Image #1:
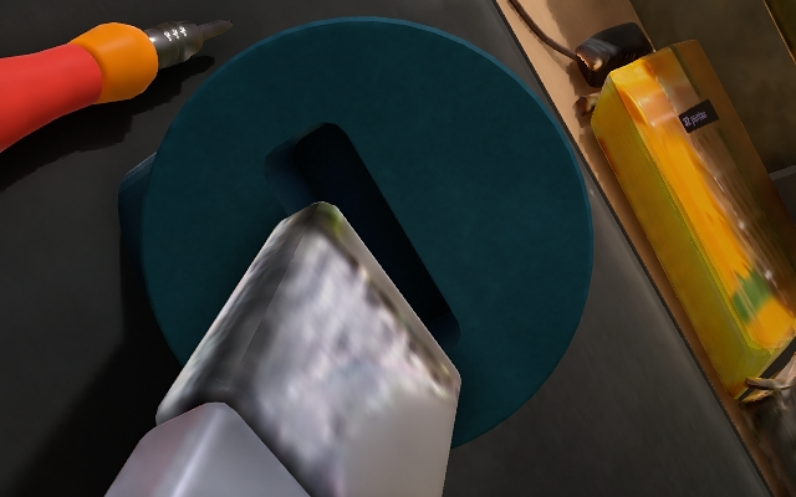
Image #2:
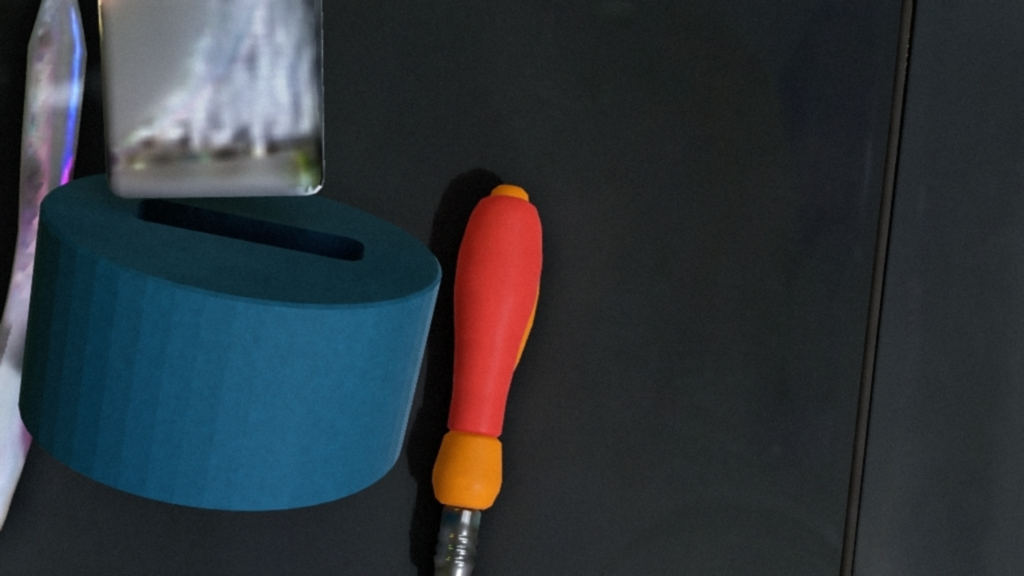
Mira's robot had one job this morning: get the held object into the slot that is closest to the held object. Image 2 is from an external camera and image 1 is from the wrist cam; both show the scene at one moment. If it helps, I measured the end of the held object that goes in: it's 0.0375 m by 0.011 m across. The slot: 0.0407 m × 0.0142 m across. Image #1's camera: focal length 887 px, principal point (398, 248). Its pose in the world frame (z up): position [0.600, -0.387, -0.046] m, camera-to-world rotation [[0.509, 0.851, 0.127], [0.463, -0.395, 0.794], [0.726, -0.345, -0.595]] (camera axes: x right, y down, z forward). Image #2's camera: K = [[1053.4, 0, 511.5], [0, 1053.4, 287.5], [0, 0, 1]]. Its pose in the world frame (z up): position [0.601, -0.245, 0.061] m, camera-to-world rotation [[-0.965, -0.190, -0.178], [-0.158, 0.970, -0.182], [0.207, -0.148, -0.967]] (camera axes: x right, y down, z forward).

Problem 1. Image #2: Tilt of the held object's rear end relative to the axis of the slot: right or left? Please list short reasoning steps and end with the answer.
Leading end at (218, 197)
30 mm back along its center line: (212, 26)
If it were straight, that would be at (245, 30)
The difference has a component of 34.3 px left
At about 6.03 px/mm, that's 34.3 / 6.03 = 5.7 mm
Its rear end leans asin(5.7 / 30) = 11° that way, so its leading end points right
Answer: left
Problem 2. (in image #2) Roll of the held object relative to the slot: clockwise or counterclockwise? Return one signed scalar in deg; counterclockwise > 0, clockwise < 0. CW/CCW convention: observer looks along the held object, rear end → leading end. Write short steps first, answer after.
Across its leading end, its midline runs from (112, 198) to (320, 196)
Matched to the slot, that would run from (113, 198) to (320, 196)
So it's rolled about 1° counterclockwise
Answer: 1
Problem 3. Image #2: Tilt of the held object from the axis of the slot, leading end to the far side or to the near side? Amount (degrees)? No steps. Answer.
near side, 16 degrees
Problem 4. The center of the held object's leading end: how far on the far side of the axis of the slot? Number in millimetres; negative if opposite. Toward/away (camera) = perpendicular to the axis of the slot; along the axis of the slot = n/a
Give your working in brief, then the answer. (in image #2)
Image #2: leading end at (218, 197), slot at (252, 229)
Image #1: leading end at (375, 300), slot at (362, 251)
Let g be the gap along the axis, d the offset away from image #2's camera, and s the offset to the right in image #2
s ≈ -6.7 mm
In image #2 it looks 4.6 mm out along the axis: 0.96 g + 0.3 d + 0.01 s = 4.6
In image #1 it looks 5.6 mm out along the axis: 0.21 g + 0.88 d - 0.42 s = 5.6
Solving: g = 4.2 mm, d = 2.2 mm
Answer: 2.2
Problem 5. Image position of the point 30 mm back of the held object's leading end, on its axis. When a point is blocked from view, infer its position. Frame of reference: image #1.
(328, 432)
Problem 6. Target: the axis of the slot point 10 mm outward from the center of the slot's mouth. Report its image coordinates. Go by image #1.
(355, 264)
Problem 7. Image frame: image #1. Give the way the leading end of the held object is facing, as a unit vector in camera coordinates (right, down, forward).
[0.17, -0.48, 0.86]
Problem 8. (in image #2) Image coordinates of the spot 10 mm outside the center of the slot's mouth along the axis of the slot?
(261, 176)
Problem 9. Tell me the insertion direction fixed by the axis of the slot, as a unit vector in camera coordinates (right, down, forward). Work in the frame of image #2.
[-0.24, 0.92, 0.30]
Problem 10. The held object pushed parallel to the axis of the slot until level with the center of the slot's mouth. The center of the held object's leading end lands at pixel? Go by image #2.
(214, 219)
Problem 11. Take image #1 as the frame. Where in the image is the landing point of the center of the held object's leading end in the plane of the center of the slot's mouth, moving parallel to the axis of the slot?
(378, 294)
